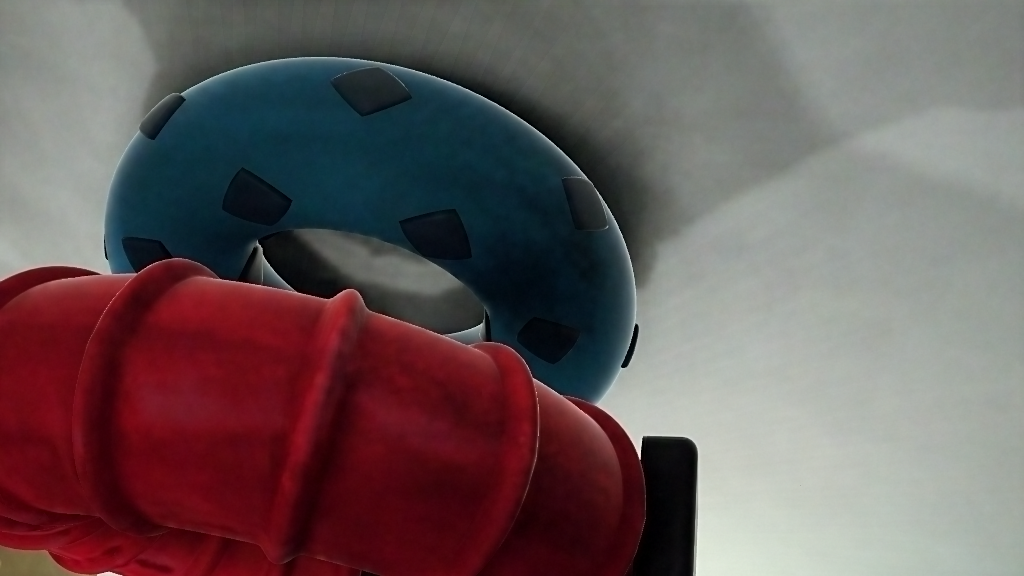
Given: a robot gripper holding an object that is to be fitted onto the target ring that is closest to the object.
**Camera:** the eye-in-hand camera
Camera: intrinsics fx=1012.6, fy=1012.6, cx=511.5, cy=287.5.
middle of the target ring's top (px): (348, 352)
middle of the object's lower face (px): (327, 391)
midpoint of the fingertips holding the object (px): (547, 452)
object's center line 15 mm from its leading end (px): (298, 494)
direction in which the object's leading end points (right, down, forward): [0.19, -0.89, 0.43]
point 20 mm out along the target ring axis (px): (314, 450)
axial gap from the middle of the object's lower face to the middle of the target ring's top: 24 mm
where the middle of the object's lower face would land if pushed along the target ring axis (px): (371, 264)
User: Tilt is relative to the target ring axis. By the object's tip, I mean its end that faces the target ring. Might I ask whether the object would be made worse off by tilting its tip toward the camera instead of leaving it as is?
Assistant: Yes
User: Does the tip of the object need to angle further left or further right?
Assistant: Further right
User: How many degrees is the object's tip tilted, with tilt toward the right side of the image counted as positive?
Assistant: -3.2°
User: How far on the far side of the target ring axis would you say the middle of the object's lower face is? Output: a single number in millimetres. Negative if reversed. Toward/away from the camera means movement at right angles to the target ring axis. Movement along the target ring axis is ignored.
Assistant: -26
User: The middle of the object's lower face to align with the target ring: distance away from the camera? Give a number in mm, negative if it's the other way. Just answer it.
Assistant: 26
